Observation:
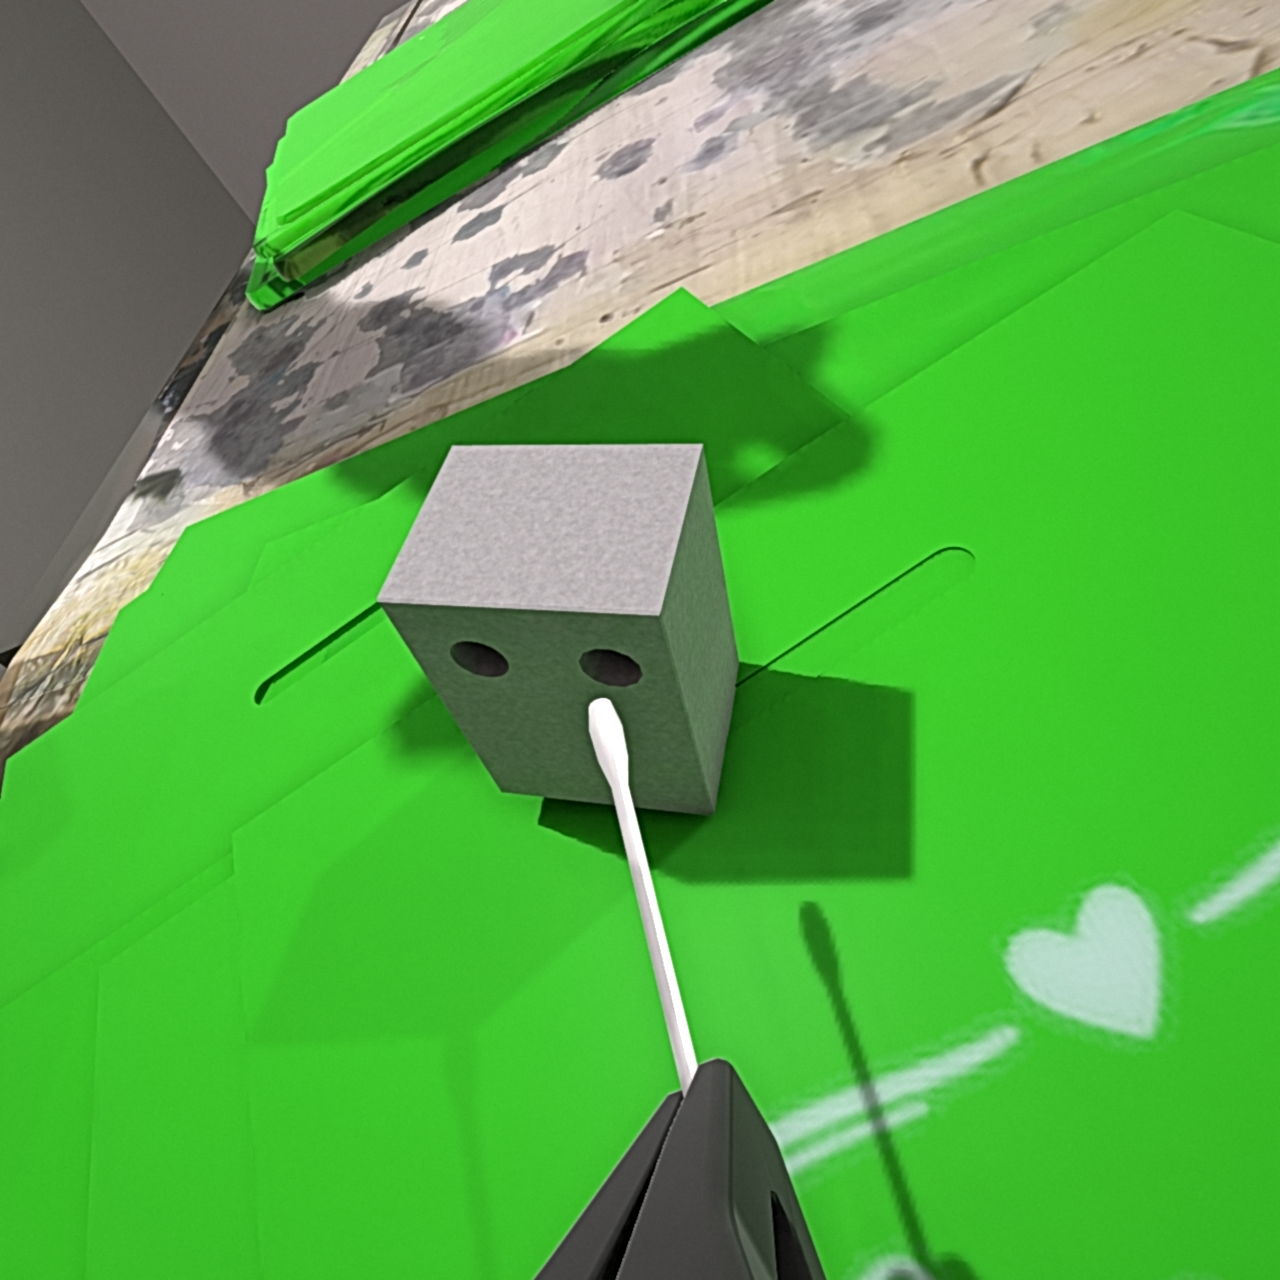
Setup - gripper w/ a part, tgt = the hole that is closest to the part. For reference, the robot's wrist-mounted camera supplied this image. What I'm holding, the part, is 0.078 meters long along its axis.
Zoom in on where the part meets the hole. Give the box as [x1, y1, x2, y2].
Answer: [440, 540, 780, 880]
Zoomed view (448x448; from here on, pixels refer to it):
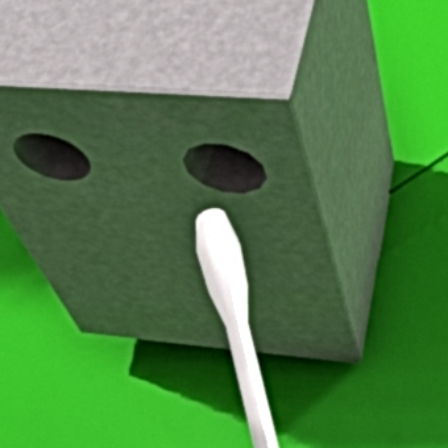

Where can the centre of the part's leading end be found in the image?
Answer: (209, 209)

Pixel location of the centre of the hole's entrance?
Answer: (224, 169)

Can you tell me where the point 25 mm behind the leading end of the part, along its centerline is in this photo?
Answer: (255, 401)

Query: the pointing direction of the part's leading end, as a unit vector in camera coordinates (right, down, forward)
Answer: [-0.22, -0.75, 0.62]

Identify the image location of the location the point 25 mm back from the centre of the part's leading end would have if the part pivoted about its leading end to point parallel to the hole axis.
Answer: (153, 408)

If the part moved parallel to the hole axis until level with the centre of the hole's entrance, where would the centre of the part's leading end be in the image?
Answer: (221, 166)

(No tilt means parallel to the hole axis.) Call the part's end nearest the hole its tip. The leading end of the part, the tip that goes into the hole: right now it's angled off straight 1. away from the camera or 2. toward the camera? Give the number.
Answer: 1

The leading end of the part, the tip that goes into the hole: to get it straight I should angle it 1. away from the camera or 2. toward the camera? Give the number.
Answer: 2

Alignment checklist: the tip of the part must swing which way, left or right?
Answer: right

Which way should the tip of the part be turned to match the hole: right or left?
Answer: Right

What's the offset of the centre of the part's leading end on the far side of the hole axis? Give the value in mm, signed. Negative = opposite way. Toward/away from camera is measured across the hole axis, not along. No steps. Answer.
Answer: -0.3

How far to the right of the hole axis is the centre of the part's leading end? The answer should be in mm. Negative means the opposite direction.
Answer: -0.5

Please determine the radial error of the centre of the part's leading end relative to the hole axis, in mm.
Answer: 0.5 mm
